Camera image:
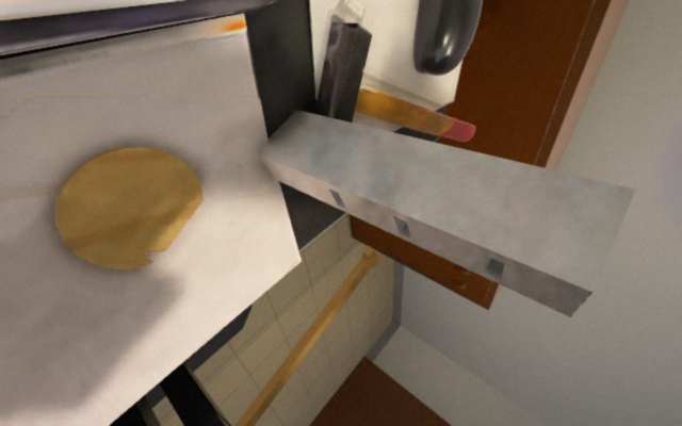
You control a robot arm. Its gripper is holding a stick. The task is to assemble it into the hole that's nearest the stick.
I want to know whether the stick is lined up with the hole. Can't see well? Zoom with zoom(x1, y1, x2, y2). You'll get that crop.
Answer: zoom(260, 180, 420, 340)
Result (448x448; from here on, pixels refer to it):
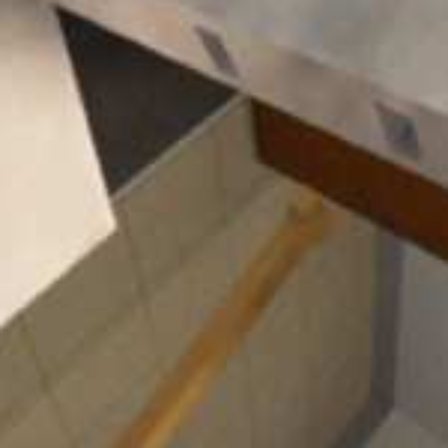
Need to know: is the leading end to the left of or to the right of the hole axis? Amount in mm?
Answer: left, 3.2 mm
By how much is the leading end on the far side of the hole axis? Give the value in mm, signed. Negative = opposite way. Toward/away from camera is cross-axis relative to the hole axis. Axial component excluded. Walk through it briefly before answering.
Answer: Leading end at [321, 204], hole at [399, 134]
Gap along the axis ≈ 15.4 mm
Pushed straight in, it lands at [381, 119]
Its miss has a component of 1.6 px nearer to the camera
Scale that way ≈ 2.68 px/mm
Offset = 1.6 / 2.68 = 0.6 mm
=> -0.6
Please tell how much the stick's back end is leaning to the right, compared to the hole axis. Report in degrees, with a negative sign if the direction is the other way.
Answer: -1
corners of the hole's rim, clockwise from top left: [373, 101], [410, 116], [424, 165], [390, 149]
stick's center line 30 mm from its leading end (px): [185, 387]
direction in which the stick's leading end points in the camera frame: [0.61, -0.75, 0.24]
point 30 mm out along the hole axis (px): [278, 306]
